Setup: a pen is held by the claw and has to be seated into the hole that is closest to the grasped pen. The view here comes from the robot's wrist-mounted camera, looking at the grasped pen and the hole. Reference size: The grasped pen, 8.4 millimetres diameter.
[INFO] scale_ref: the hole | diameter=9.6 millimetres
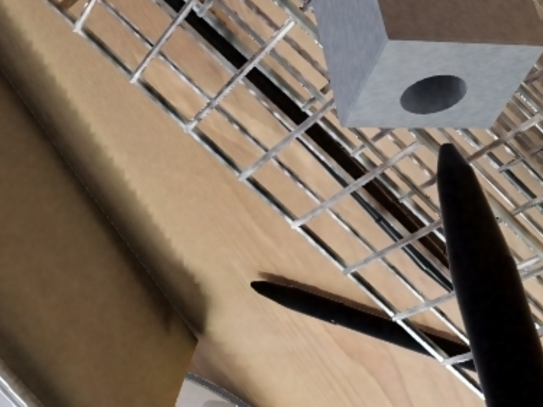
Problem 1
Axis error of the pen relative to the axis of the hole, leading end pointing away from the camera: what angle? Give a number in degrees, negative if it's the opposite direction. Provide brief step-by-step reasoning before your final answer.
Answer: If it were straight, the pen would be seen about 61° from end-on
It's seen about 56° from end-on
Its tail end leans 61 - 56 = 5° toward the camera, so its leading end points away from the camera
Final answer: 5

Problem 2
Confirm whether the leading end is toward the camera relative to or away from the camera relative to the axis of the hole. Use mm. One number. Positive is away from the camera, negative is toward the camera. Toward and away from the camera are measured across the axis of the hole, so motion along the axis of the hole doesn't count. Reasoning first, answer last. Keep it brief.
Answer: Leading end at [446, 145], hole at [433, 95]
Gap along the axis ≈ 9.7 mm
Pushed straight in, it lands at [429, 86]
Its miss has a component of 9.0 px toward the camera
Scale that way ≈ 3.84 px/mm
Offset = 9.0 / 3.84 = 2.3 mm
Final answer: -2.3
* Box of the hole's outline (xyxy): [399, 74, 467, 114]
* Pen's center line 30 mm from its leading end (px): [503, 345]
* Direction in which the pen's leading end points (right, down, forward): [-0.26, -0.79, 0.56]
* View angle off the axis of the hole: 58°
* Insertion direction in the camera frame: [-0.26, -0.83, 0.49]
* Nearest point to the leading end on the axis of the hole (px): [450, 153]
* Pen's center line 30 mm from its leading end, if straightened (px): [504, 353]
